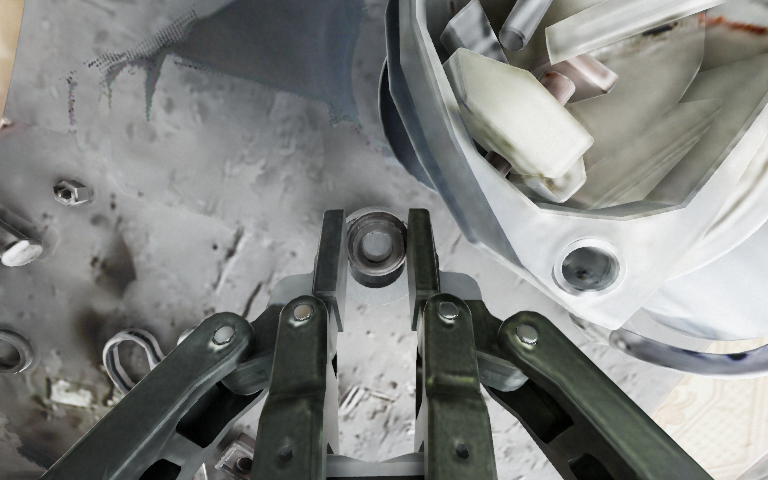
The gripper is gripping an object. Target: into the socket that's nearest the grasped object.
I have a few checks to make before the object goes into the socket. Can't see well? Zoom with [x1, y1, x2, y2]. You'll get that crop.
[260, 110, 480, 330]
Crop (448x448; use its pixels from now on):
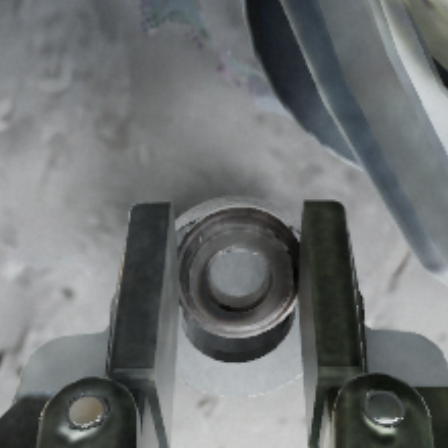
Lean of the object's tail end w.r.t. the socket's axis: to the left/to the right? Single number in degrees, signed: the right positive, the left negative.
-0.3
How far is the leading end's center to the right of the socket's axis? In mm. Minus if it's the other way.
0.3
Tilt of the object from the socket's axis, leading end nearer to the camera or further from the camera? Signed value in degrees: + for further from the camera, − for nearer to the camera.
4.7
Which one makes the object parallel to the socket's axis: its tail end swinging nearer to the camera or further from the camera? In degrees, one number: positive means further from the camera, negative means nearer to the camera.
4.7
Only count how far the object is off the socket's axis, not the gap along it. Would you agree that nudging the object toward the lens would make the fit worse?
Yes
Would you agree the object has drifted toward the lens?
Yes
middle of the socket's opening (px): (237, 308)
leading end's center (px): (238, 268)
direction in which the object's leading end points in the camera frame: [-0.02, -0.18, 0.98]
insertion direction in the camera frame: [-0.02, -0.26, 0.96]
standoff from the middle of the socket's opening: 12.2 mm
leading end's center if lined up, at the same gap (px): (237, 328)
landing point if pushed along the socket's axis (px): (238, 253)
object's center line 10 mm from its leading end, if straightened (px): (238, 282)
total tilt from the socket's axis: 4.7°
